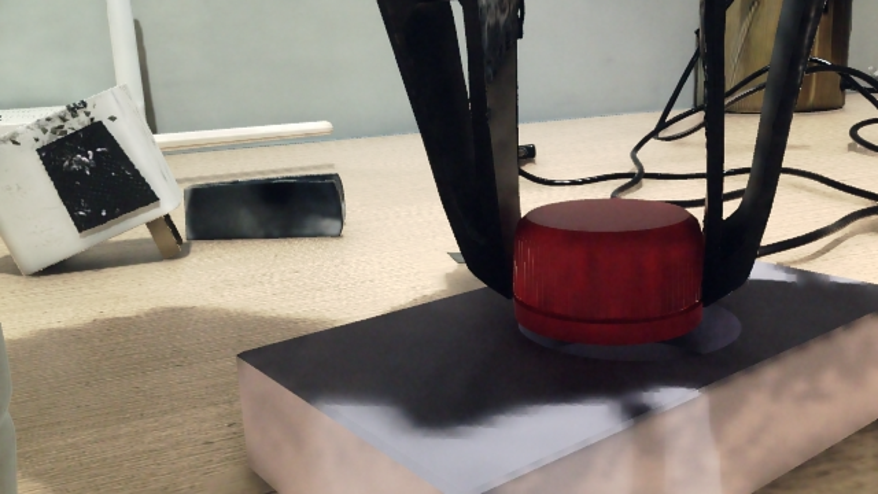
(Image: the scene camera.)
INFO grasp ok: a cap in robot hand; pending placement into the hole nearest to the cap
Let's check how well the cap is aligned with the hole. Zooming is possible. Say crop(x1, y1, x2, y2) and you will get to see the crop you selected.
crop(390, 64, 820, 494)
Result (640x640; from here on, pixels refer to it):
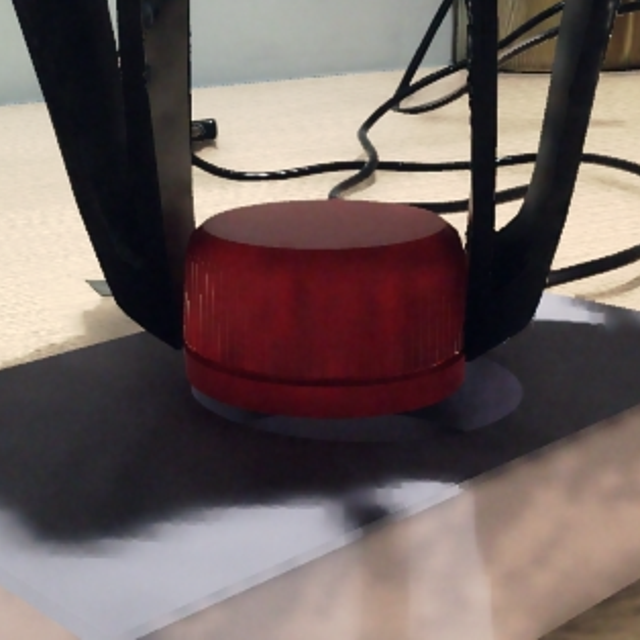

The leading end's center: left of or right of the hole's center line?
Left

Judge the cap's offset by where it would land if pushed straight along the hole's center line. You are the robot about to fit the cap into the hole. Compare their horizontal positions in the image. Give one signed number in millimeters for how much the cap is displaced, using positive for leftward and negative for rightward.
+3.2 mm

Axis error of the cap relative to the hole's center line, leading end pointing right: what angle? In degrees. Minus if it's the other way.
0.1
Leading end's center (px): [322, 369]
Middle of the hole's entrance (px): [351, 381]
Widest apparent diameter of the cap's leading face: 278 px
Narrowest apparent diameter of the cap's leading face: 89 px
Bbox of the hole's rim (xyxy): [189, 334, 522, 441]
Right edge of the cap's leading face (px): [464, 372]
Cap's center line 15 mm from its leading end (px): [322, 239]
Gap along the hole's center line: 1.5 mm
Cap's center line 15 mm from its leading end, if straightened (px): [322, 239]
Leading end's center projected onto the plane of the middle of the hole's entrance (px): [322, 382]
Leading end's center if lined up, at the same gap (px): [351, 368]
